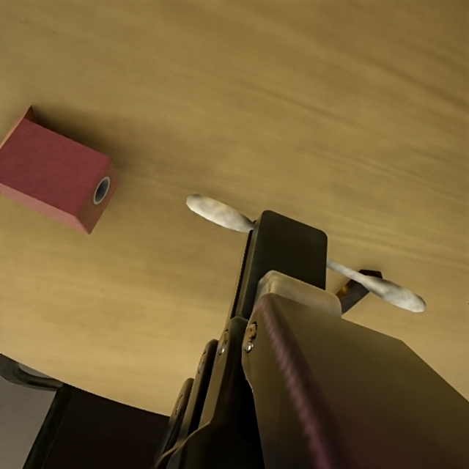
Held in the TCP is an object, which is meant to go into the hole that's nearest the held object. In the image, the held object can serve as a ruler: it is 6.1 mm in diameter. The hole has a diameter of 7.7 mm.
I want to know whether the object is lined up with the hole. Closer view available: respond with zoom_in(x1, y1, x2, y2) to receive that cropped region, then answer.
zoom_in(90, 70, 330, 310)
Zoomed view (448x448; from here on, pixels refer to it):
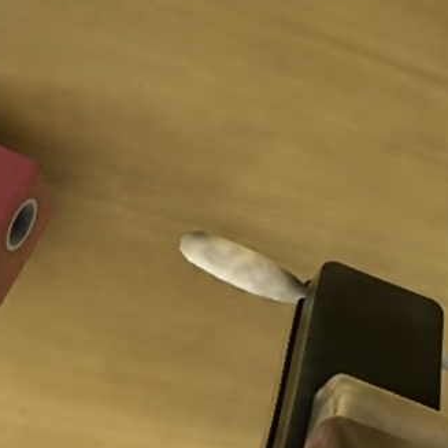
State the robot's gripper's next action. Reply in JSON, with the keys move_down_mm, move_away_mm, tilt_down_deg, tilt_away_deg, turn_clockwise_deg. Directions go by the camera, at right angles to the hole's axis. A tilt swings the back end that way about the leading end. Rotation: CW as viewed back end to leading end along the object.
{"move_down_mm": 8.4, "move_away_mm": 5.0, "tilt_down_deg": 0, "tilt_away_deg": -4, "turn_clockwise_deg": 0}
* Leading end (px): (180, 239)
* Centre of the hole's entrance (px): (21, 224)
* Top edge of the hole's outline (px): (31, 203)
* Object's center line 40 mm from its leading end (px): (404, 342)
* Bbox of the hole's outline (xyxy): [8, 203, 34, 246]
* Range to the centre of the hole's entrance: 12.1 cm
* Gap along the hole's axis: 25.5 mm
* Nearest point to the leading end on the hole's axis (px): (163, 288)
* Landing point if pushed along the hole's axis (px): (33, 172)
